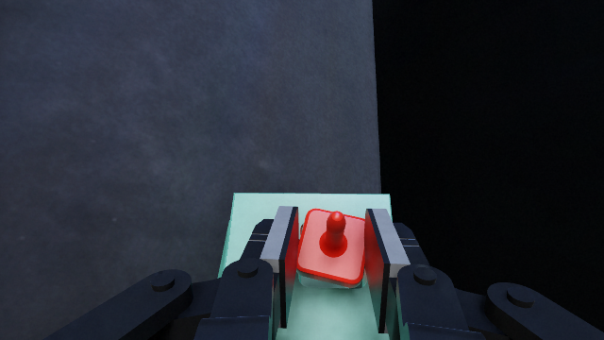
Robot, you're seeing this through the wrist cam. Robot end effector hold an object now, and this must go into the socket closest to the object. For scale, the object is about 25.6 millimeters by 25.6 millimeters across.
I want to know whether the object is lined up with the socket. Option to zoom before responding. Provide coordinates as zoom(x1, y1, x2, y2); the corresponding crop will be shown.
zoom(240, 170, 390, 320)
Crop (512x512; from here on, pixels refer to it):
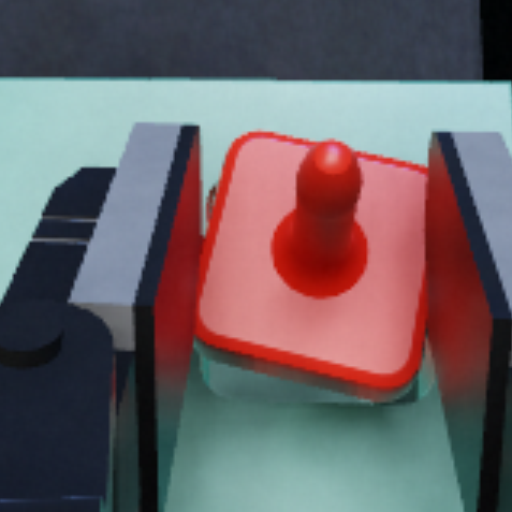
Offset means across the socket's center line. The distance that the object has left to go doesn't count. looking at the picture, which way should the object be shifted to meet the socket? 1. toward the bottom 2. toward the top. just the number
2
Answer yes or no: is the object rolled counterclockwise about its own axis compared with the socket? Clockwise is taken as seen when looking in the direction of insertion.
No
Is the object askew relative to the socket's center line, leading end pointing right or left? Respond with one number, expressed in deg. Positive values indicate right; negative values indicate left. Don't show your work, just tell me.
-1
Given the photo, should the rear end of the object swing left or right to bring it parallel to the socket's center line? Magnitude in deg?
Left, 1°
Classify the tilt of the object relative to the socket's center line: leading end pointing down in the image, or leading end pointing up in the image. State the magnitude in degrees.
Down, 1°
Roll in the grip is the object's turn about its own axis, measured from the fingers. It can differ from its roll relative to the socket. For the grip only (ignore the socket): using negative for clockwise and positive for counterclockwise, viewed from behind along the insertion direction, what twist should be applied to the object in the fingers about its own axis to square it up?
11°
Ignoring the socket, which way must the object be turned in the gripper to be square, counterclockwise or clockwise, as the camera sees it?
It must be turned counterclockwise in the gripper.
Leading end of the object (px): (316,270)
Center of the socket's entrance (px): (316,282)
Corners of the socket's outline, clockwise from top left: (207,171), (426,175), (438,405), (198,399)
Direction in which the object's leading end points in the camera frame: [0.04, 0.48, 0.88]
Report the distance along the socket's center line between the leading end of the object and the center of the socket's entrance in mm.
Can't tell exactly from nearly end-on: about 8 to 24 mm. A look from the side would settle it.
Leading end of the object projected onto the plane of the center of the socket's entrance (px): (313,306)
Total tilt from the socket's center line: 1°
